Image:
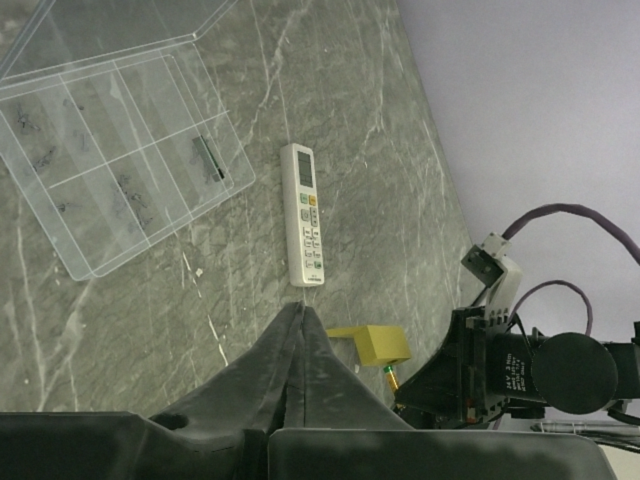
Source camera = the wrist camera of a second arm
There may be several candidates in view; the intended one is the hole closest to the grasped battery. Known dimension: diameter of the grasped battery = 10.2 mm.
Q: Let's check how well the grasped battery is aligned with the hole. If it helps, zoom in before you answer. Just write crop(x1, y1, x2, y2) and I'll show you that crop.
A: crop(340, 320, 440, 420)
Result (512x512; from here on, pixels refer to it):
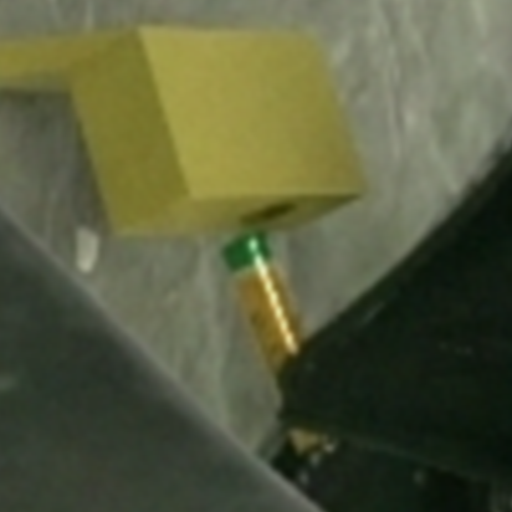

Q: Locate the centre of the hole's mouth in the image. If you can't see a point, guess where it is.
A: [266, 214]

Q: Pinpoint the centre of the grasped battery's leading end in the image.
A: [239, 234]

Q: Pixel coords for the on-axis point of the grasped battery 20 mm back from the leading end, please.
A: [278, 330]

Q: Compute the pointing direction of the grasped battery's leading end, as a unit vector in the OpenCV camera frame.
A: [-0.34, -0.88, 0.32]

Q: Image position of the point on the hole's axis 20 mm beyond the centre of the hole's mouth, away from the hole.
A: [296, 310]

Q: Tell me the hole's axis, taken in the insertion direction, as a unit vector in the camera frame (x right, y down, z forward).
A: [-0.25, -0.86, 0.44]

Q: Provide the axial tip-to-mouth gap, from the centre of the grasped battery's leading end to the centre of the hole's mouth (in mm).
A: 2.4

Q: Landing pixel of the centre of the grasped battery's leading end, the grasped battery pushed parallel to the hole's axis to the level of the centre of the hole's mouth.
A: [236, 223]

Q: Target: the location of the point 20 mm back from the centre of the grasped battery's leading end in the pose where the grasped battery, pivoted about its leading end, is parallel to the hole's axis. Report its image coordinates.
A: [270, 331]

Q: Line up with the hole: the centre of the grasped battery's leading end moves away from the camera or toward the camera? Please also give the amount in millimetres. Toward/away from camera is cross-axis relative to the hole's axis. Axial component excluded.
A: Can't tell exactly from this view: somewhere between 4.0 mm toward and 16.0 mm away. I'd look again from closer, or from another side.

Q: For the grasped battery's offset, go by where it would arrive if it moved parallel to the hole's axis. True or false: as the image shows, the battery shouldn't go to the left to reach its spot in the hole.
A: True

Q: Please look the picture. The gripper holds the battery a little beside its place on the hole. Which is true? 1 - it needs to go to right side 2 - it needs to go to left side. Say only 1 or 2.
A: 1
